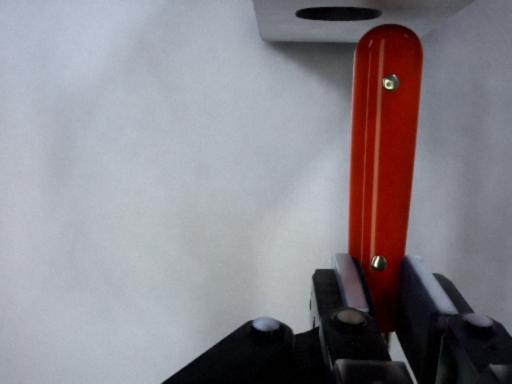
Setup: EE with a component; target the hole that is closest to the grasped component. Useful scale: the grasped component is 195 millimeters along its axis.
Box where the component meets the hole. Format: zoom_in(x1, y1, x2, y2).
zoom_in(202, 0, 512, 310)
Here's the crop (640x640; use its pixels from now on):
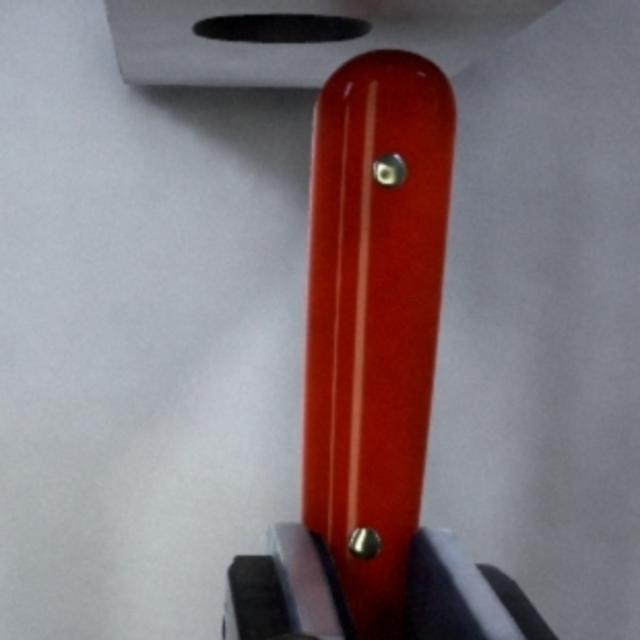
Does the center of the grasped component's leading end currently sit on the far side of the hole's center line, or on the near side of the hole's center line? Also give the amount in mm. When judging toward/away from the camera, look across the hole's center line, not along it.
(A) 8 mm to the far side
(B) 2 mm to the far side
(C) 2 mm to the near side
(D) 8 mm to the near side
C
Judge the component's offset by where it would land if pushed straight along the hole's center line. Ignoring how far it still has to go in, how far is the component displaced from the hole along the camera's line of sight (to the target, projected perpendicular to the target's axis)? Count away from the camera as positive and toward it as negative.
-2 mm
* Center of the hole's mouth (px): (281, 29)
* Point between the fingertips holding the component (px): (348, 587)
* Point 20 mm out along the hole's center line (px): (275, 174)
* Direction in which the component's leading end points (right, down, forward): [0.04, -0.99, -0.12]
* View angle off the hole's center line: 78°
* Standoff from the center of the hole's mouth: 3 mm
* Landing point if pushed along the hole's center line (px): (390, 24)
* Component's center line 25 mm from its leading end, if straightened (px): (379, 235)
